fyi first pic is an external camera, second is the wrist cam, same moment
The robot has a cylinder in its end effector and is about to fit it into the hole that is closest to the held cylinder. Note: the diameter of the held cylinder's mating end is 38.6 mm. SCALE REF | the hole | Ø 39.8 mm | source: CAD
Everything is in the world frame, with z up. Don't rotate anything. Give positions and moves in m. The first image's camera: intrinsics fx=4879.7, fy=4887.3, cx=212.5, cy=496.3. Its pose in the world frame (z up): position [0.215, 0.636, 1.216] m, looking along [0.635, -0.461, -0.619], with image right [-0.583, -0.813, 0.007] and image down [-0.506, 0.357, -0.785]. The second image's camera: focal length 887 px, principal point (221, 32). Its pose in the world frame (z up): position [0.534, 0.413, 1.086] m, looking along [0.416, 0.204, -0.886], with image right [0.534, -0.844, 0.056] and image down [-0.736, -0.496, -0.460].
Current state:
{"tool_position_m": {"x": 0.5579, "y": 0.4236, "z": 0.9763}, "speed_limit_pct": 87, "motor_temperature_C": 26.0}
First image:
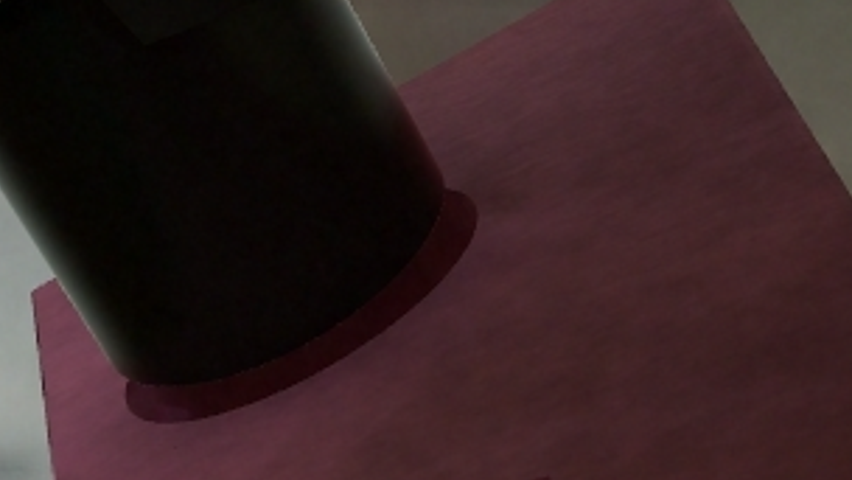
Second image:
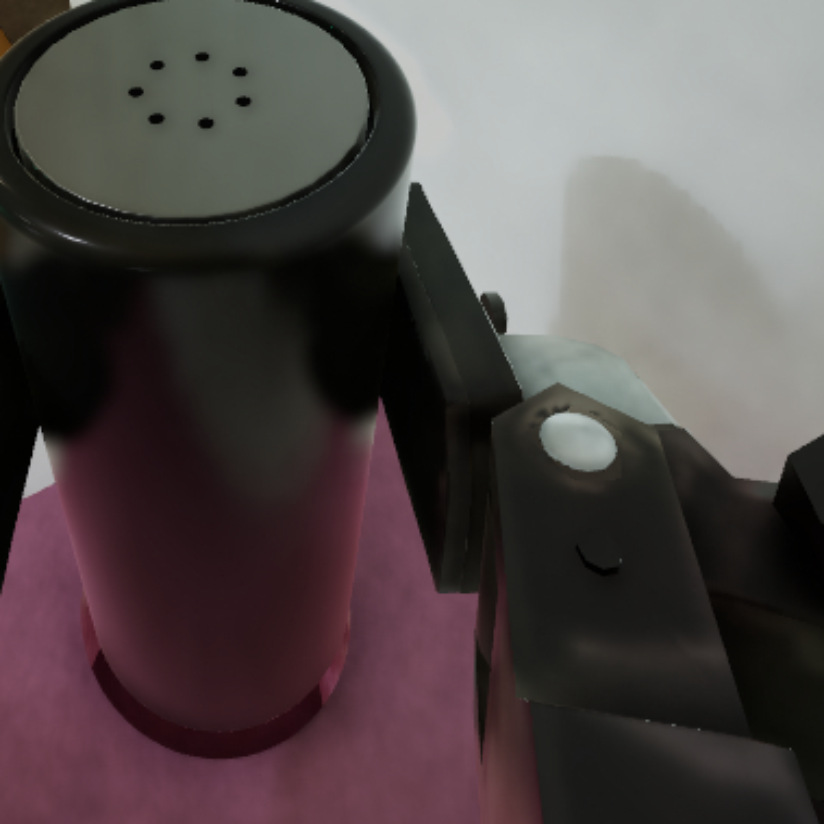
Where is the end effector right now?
{"x": 0.5579, "y": 0.4236, "z": 0.9763}

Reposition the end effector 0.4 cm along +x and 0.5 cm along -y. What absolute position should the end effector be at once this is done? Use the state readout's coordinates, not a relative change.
{"x": 0.5619, "y": 0.4186, "z": 0.9763}

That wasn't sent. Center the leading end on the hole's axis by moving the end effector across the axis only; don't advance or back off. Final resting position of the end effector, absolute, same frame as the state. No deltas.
{"x": 0.5574, "y": 0.4236, "z": 0.9766}
